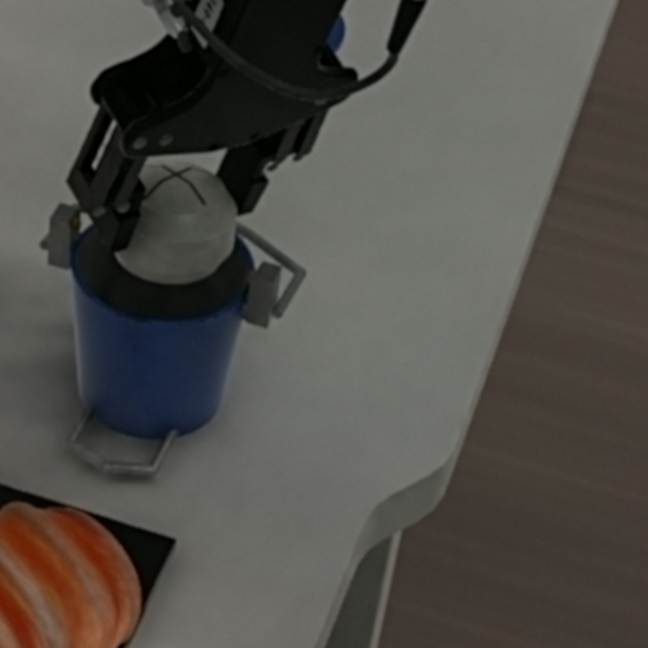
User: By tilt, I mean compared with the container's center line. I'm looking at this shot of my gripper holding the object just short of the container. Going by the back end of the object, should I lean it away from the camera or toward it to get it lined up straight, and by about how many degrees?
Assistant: Toward the camera, 5°
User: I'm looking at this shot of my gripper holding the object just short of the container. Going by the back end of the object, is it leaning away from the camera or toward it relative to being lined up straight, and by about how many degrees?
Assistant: Away from the camera, 5°
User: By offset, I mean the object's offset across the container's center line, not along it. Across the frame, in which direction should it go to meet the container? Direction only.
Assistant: left
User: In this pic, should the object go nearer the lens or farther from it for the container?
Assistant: Farther
